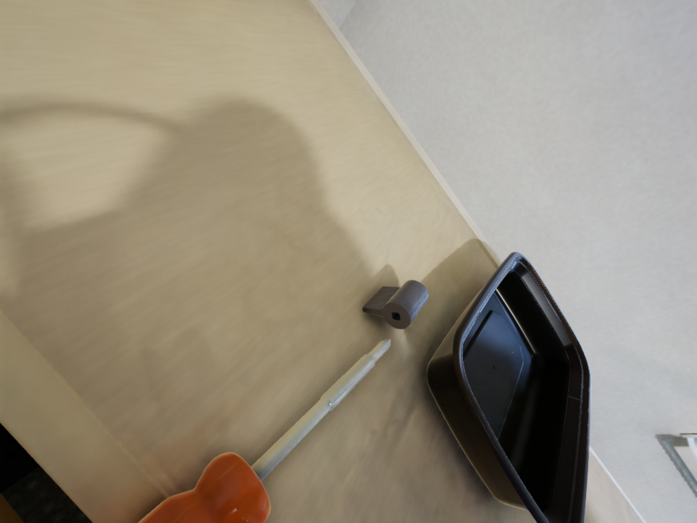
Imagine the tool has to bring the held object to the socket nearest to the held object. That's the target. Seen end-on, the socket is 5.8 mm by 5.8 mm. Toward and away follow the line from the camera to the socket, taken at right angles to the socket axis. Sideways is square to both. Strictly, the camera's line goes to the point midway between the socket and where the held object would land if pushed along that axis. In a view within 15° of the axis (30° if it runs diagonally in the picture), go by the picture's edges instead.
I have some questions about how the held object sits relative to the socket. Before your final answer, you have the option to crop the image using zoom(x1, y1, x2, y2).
zoom(340, 310, 440, 410)
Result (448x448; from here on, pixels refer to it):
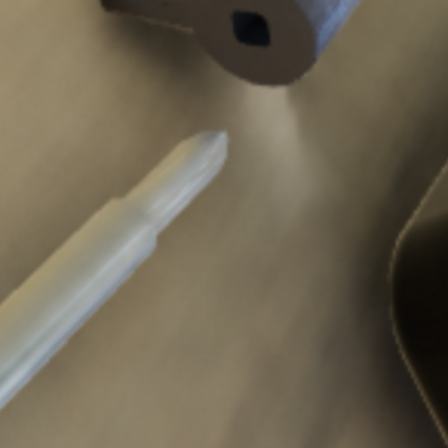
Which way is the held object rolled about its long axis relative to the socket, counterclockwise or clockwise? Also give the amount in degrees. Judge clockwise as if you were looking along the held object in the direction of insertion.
Can't tell exactly from this view: somewhere between 6° clockwise and 22° counterclockwise. A closer look or another angle would help.
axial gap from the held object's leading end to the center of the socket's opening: 18 mm
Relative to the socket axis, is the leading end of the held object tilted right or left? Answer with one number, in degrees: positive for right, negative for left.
6
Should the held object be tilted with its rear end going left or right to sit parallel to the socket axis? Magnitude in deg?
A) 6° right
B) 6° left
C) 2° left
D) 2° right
A
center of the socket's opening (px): [250, 28]
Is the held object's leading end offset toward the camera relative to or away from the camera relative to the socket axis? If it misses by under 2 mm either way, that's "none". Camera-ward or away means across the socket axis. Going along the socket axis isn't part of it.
none
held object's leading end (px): [223, 133]
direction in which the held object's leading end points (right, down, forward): [0.62, -0.35, 0.71]
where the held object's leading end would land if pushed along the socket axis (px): [281, 56]
